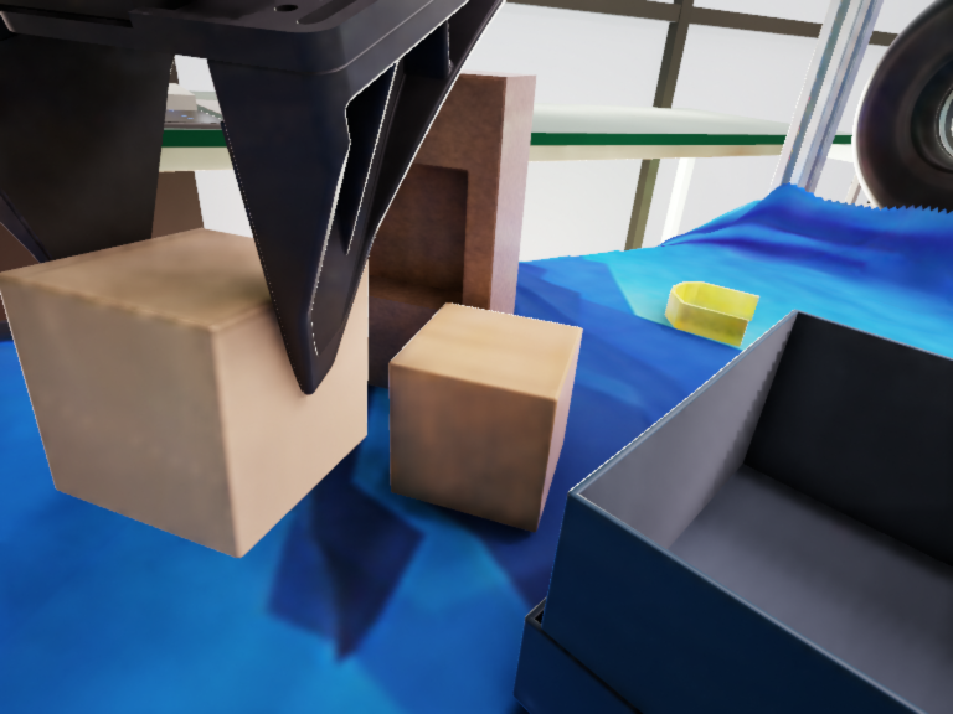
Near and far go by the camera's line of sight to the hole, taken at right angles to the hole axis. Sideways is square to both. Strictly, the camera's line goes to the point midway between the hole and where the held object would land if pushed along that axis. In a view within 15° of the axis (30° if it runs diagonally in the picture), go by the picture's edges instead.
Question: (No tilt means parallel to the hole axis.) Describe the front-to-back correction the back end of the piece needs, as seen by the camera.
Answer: Leaning away from the camera

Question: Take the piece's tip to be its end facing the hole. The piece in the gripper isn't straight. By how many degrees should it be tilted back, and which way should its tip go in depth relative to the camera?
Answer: 2°, tip toward the camera

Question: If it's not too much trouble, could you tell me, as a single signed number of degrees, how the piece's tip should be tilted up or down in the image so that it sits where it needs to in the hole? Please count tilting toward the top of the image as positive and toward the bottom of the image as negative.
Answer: +4°

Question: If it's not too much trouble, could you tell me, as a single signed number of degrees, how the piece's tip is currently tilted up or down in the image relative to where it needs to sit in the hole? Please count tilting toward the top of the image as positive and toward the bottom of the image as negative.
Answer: -4°

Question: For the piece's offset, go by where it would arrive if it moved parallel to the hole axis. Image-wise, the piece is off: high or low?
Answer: Low

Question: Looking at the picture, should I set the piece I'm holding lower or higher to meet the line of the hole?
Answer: higher

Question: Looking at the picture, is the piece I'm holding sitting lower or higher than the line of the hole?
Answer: lower
